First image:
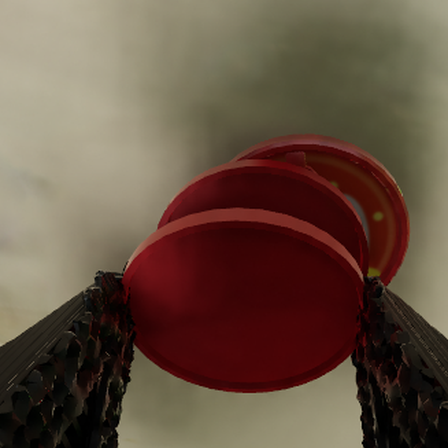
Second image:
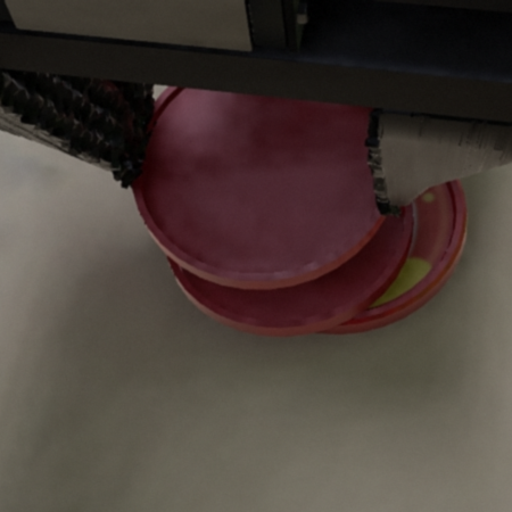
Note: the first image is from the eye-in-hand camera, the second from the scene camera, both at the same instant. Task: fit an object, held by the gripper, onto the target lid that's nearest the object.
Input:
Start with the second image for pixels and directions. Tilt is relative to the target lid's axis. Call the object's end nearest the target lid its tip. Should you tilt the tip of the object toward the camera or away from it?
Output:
toward
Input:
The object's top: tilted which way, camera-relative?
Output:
Toward the camera.
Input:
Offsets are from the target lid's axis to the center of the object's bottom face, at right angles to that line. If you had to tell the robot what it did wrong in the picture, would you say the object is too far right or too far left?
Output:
I'd say it's too far left.
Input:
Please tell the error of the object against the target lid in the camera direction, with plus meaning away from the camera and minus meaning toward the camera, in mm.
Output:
+1 mm
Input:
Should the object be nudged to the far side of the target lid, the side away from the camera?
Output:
No
